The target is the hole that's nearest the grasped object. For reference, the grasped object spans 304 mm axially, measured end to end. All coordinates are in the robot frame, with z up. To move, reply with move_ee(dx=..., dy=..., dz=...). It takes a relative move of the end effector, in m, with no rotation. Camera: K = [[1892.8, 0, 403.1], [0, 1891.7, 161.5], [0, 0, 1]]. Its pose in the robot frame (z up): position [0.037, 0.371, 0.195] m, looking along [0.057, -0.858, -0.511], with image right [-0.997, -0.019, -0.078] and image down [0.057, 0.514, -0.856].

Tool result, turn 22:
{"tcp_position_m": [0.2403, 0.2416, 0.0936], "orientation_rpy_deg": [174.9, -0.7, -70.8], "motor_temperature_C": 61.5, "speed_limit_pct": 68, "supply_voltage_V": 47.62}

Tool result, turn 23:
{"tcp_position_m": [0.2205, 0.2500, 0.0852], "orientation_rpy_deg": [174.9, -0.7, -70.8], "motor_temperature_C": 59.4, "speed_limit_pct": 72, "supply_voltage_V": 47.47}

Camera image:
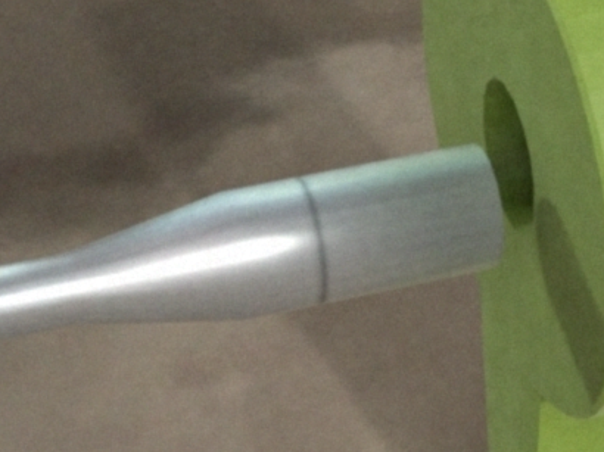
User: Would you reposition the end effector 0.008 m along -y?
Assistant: move_ee(dx=0.0000, dy=-0.0080, dz=0.0000)
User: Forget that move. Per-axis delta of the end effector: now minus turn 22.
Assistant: [-0.0198, 0.0084, -0.0084]
